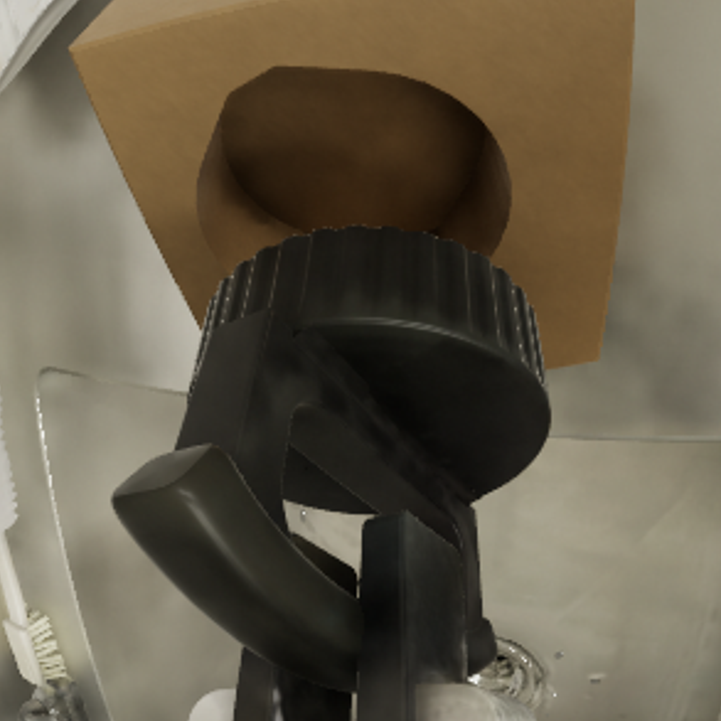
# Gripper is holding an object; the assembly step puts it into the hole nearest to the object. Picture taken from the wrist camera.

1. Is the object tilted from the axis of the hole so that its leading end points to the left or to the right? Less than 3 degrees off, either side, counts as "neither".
right
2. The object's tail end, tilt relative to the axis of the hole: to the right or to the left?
left
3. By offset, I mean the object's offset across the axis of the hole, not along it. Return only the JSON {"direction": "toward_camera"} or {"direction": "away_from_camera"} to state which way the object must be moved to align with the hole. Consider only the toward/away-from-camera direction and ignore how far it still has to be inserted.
{"direction": "toward_camera"}
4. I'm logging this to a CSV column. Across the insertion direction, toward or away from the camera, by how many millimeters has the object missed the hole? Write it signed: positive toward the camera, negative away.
-13.5
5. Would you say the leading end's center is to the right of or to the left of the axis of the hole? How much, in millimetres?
2.7 mm right
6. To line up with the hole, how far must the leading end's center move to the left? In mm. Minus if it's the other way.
+2.7
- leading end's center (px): x=371, y=353
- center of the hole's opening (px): x=355, y=214
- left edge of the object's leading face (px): x=208, y=346
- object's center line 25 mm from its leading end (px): x=365, y=458
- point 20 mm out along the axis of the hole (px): x=355, y=276
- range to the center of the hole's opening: 14.1 cm
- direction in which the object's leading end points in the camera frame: [0.04, -0.64, 0.77]
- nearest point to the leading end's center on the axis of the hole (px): x=356, y=309
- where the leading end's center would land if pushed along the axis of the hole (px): x=367, y=258
